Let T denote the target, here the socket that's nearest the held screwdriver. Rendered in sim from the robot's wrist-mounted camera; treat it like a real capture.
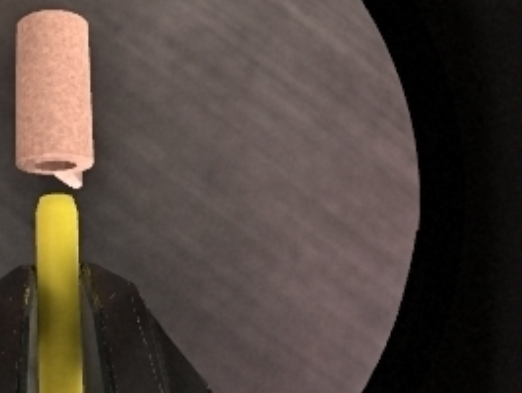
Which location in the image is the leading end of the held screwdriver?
(56, 198)

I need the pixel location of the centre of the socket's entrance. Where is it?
(54, 165)

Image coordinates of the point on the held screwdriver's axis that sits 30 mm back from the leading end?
(59, 344)

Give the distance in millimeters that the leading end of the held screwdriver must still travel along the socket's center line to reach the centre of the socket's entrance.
7 mm

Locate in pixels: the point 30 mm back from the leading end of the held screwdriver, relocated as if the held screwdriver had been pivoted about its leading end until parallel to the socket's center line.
(61, 344)

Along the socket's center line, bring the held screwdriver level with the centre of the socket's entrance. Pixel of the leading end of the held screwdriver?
(55, 163)

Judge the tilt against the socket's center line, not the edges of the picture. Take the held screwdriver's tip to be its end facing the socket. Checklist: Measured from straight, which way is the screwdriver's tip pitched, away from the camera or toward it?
The tip is pitched 5° away from the camera.

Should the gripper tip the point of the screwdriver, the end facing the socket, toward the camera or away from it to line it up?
Toward the camera
